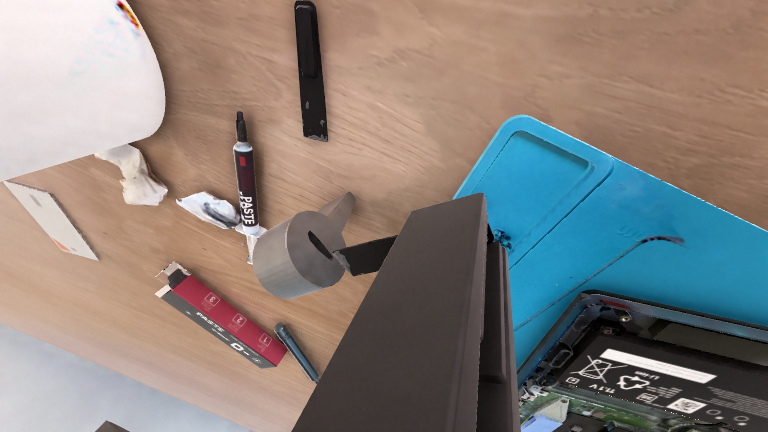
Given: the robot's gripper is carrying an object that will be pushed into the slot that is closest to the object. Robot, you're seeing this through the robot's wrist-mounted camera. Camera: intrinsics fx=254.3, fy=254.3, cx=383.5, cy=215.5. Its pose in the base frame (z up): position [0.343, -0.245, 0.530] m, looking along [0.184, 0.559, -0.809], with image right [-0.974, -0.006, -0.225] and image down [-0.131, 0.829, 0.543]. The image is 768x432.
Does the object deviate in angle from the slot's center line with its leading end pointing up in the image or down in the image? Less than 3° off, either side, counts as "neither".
up

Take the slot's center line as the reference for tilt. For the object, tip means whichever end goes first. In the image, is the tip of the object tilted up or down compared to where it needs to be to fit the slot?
up
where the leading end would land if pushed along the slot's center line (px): (319, 272)

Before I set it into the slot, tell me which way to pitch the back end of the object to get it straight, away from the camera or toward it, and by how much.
Away from the camera by 2°

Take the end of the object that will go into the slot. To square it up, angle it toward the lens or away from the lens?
Toward the lens

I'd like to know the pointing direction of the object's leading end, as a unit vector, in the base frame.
[0.86, 0.50, -0.08]

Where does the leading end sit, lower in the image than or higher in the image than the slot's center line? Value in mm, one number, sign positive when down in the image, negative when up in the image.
10.7

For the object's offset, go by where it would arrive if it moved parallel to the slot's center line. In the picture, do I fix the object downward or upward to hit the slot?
Fix it upward in the picture.
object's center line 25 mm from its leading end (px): (390, 253)
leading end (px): (340, 264)

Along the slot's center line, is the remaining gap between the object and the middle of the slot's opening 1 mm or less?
no

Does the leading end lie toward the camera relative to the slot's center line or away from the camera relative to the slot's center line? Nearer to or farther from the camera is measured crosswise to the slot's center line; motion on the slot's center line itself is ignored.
toward

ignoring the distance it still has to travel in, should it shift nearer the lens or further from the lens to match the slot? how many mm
further from the lens, 6.6 mm

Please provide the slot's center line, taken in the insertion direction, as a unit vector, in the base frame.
[0.82, 0.57, 0.00]
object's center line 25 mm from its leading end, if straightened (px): (389, 246)

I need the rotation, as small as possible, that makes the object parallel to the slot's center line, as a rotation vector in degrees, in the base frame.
[3, -4, 5]
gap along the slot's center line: 13.3 mm
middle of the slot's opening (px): (320, 246)
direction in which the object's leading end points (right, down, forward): [-0.83, 0.26, 0.50]
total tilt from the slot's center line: 6°
